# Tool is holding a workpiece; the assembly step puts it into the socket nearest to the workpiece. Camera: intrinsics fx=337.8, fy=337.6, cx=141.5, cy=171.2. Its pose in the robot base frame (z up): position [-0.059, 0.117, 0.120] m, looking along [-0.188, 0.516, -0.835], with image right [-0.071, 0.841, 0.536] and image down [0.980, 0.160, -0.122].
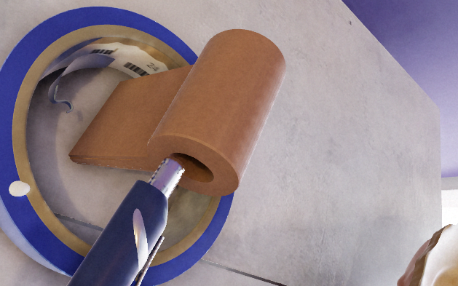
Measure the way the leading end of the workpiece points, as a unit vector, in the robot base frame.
[-0.87, 0.47, 0.14]
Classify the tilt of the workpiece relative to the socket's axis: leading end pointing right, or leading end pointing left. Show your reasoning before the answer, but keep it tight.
Leading end at (176, 161)
30 mm back along its center line: (110, 265)
If it were straight, that would be at (119, 269)
The difference has a component of 10.6 px left
At about 4.53 px/mm, that's 10.6 / 4.53 = 2.3 mm
Its tail end leans asin(2.3 / 30) = 4° that way, so its leading end points right
Answer: right
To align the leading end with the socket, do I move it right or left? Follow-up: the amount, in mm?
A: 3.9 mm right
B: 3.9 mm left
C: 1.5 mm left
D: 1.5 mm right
A
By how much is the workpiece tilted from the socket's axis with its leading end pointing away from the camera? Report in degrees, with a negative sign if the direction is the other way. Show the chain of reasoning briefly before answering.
If it were straight, the workpiece would be seen about 62° from end-on
It's seen about 68° from end-on
Its tail end leans 68 - 62 = 6° farther from the camera, so its leading end points closer to the camera
Answer: -6
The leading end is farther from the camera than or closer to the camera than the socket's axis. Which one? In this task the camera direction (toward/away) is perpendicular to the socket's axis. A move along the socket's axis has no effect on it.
closer
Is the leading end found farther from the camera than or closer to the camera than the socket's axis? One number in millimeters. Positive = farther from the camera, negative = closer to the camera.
-3.6
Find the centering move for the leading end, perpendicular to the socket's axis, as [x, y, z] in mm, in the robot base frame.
[2.4, 4.6, -1.2]
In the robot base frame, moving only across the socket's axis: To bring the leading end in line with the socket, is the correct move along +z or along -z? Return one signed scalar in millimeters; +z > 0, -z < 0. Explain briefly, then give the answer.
Move right ≈ 3.9 mm, along [0.40, 0.76, 0.50]
Move farther from the camera ≈ 3.6 mm, along [0.23, 0.44, -0.87]
z: 3.9 × 0.5 + 3.6 × -0.87 = -1.2 mm
Answer: -1.2
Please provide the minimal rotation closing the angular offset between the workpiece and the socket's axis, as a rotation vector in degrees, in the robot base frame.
[-4, -7, 0]
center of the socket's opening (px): (190, 168)
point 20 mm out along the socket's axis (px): (157, 234)
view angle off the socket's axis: 62 degrees
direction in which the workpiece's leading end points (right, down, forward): [0.53, -0.80, 0.29]
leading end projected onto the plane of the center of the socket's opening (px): (180, 155)
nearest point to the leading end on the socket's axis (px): (187, 174)
